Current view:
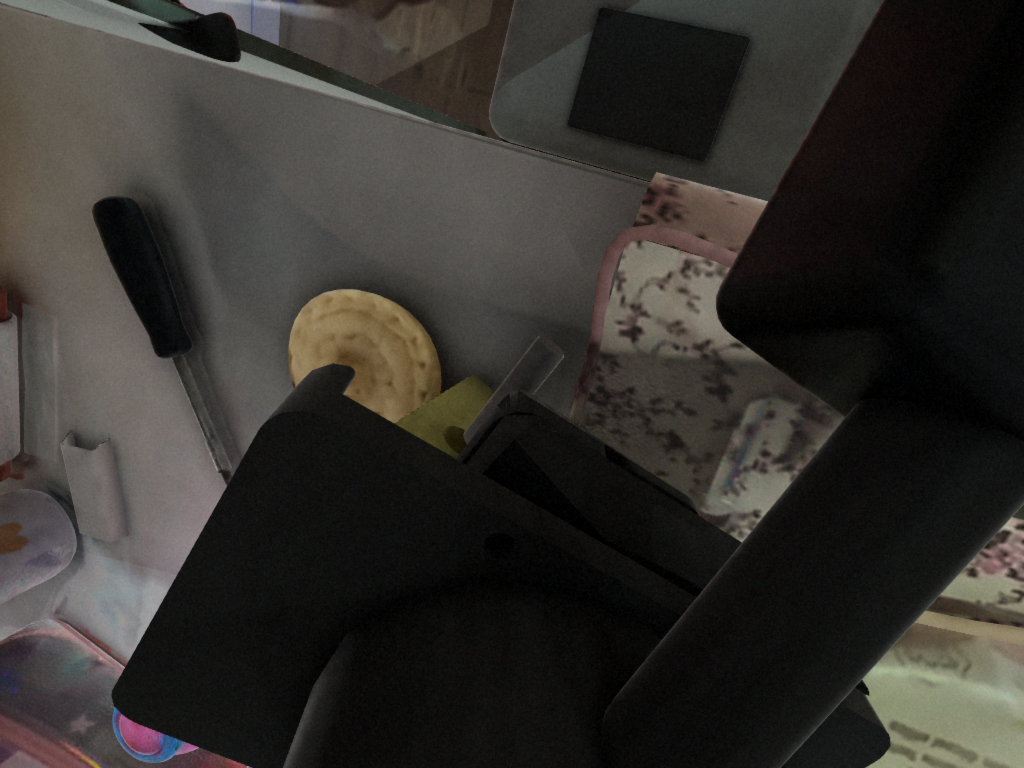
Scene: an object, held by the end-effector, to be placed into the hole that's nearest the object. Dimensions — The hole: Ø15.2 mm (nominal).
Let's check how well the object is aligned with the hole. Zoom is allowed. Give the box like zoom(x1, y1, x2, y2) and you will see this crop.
zoom(400, 330, 590, 520)
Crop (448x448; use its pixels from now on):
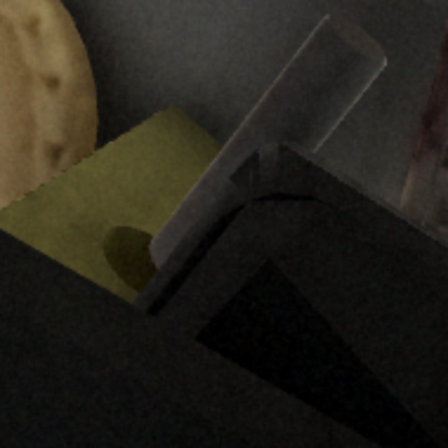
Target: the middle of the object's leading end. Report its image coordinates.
(173, 270)
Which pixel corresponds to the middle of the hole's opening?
(145, 263)
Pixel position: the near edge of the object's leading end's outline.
(162, 284)
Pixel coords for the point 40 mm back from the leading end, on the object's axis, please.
(337, 63)
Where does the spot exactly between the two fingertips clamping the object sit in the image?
(269, 181)
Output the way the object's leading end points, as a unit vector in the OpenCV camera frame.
[-0.57, 0.72, 0.40]
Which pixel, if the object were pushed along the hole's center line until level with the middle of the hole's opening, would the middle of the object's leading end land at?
(146, 303)
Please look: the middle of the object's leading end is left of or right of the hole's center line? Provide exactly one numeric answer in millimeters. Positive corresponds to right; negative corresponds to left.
3.9
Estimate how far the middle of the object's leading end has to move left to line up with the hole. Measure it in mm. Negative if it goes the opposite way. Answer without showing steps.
3.9
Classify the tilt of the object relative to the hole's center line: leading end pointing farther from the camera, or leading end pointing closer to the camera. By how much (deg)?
Closer, 1 degree
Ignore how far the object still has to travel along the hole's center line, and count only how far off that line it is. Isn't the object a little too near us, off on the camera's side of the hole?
Yes
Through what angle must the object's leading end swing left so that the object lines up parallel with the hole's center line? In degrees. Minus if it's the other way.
1
